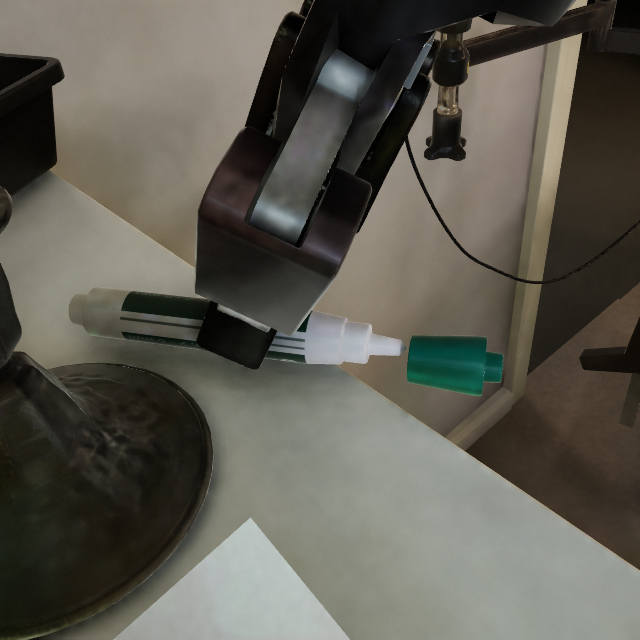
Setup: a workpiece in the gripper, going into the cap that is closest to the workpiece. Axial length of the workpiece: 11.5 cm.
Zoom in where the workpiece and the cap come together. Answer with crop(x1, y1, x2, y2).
crop(310, 290, 450, 430)
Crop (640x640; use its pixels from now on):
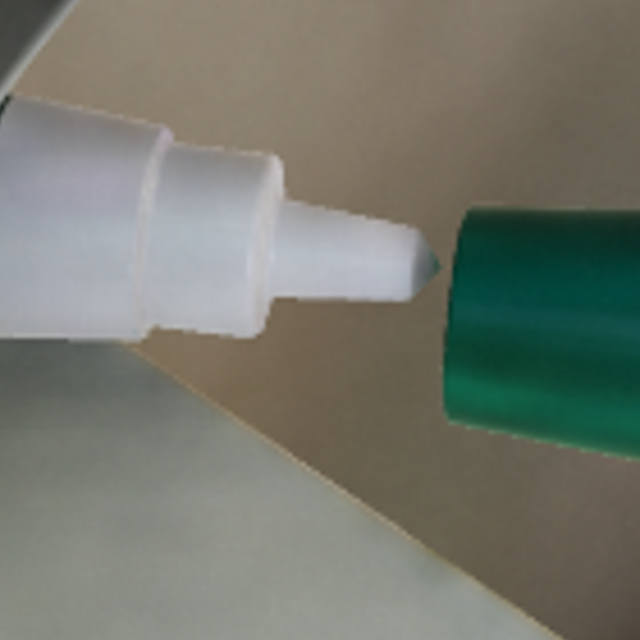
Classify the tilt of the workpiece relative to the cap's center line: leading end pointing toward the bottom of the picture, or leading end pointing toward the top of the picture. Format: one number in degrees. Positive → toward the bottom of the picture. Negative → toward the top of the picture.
1.0
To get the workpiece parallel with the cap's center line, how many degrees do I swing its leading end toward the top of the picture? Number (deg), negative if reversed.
1.0
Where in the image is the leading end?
[442, 267]
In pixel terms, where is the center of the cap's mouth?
[456, 313]
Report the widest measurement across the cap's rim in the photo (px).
190 px
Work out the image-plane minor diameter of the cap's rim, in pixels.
16 px
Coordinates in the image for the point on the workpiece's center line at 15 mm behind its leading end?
[228, 241]
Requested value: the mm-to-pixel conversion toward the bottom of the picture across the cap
14.5
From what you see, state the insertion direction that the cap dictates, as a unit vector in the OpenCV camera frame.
[0.97, 0.09, -0.22]
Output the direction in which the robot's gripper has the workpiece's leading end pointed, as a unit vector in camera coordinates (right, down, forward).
[0.97, 0.11, -0.20]
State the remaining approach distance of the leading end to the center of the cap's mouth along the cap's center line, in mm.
1 mm
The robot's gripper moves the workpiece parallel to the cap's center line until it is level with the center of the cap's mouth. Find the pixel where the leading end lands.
[460, 269]
